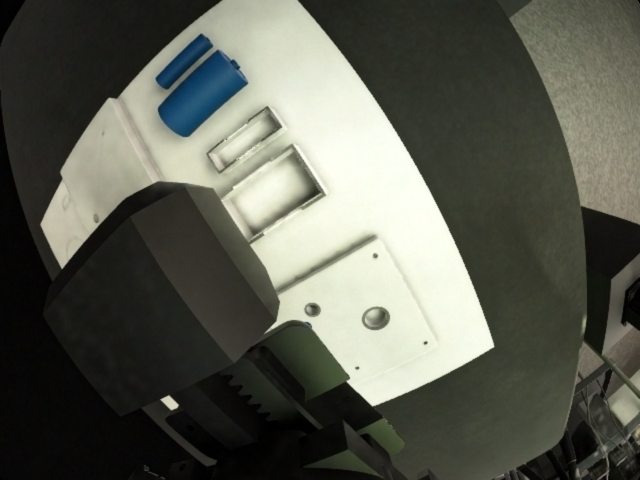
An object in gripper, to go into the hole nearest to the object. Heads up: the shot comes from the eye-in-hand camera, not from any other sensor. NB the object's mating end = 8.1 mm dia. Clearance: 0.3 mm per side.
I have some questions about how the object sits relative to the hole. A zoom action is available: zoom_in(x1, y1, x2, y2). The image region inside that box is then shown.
zoom_in(280, 270, 380, 370)
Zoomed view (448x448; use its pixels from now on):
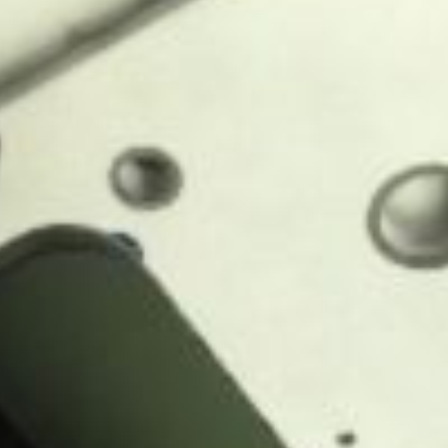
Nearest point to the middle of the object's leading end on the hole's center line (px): [124, 281]
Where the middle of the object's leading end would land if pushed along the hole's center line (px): [138, 154]
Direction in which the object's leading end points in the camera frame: [0.11, -0.27, 0.96]

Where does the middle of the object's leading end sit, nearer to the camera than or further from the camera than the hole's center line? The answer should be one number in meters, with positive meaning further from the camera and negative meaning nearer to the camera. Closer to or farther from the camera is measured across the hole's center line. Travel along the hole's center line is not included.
-0.0045

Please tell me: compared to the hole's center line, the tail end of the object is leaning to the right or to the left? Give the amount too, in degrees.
Can't tell exactly from this view: probably between 36° left and 7° right. I'd look again from closer, or from another side.
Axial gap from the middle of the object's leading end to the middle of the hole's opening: 0.0302 m
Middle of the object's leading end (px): [115, 254]
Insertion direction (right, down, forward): [0.08, -0.28, 0.96]
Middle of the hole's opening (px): [145, 179]
